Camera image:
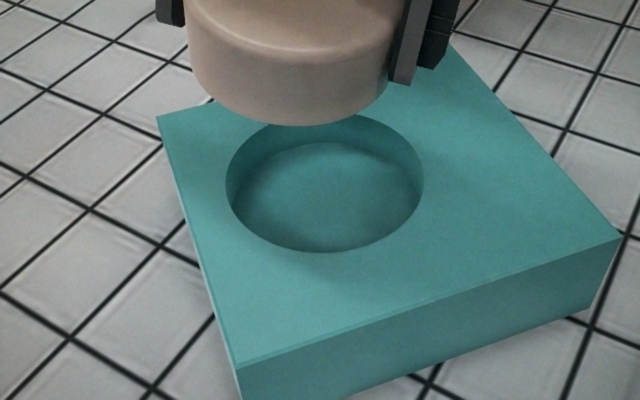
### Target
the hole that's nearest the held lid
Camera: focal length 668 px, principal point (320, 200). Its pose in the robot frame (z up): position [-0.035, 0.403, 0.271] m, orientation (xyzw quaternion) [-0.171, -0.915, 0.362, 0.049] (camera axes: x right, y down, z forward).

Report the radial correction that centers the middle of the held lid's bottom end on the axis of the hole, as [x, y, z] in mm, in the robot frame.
[-2.8, 17.2, 0.0]

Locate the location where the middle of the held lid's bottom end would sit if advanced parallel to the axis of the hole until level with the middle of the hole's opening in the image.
(299, 145)

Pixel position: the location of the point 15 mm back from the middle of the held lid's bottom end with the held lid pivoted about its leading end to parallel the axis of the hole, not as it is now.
(289, 9)

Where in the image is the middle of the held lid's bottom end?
(292, 52)

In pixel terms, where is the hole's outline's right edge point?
(423, 169)

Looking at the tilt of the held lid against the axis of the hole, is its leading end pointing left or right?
left

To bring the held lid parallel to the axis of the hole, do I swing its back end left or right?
left

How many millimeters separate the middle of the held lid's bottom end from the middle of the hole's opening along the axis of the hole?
39.2 mm

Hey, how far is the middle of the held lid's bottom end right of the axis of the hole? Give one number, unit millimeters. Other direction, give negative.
-7.8

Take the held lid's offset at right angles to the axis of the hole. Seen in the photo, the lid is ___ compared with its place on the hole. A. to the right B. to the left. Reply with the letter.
B

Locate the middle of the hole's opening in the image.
(324, 175)

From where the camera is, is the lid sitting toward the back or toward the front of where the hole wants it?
back

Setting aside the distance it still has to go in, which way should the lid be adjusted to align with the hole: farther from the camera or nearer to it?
Nearer

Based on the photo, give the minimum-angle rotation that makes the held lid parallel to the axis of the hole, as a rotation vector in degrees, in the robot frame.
[8, 4, 0]

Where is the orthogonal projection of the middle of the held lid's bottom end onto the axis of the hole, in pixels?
(320, 81)

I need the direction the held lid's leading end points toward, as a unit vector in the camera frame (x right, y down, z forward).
[-0.08, 0.60, 0.79]

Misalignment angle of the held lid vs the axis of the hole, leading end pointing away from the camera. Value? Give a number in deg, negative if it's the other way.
6

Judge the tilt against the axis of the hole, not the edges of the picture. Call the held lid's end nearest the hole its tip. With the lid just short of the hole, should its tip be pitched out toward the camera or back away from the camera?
Out toward the camera

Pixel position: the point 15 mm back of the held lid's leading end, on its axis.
(295, 12)

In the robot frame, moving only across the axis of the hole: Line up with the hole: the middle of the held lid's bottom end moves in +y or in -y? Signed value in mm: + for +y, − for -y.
17.2
